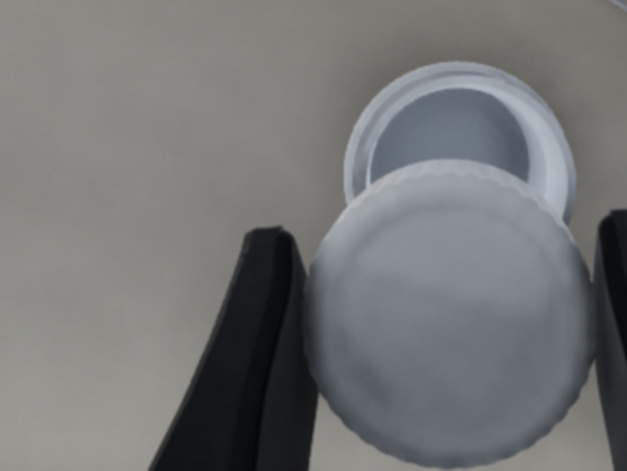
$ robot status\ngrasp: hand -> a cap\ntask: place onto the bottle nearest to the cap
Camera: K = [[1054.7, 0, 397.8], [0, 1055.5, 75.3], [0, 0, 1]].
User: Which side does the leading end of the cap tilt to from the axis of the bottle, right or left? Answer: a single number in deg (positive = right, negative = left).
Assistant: +4
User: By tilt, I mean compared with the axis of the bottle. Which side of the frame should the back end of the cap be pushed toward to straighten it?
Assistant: Right
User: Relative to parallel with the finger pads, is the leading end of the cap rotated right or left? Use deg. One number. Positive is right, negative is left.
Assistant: -1
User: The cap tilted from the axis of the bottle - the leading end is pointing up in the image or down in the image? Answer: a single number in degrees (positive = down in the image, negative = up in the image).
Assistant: -4
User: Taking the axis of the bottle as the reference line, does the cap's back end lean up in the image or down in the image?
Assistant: down
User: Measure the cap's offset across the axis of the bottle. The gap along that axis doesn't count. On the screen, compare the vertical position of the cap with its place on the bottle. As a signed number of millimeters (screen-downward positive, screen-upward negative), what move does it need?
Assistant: -13.9 mm
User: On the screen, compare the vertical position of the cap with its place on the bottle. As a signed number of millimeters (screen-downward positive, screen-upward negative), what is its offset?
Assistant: +13.9 mm
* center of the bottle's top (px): (467,184)
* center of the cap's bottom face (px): (450,289)
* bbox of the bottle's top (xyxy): [356, 74, 577, 295]
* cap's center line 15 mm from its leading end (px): (448,318)
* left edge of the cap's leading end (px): (319,287)
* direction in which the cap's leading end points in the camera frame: [0.07, -0.03, 1.00]
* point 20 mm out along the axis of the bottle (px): (478,194)
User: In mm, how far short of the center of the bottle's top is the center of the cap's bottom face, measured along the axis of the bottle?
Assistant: Hard to tell from nearly end-on: probably 0 to 7 mm. A side view would settle it.
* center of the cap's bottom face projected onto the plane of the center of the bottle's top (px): (448,284)
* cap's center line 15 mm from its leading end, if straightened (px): (456,309)
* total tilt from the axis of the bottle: 6°
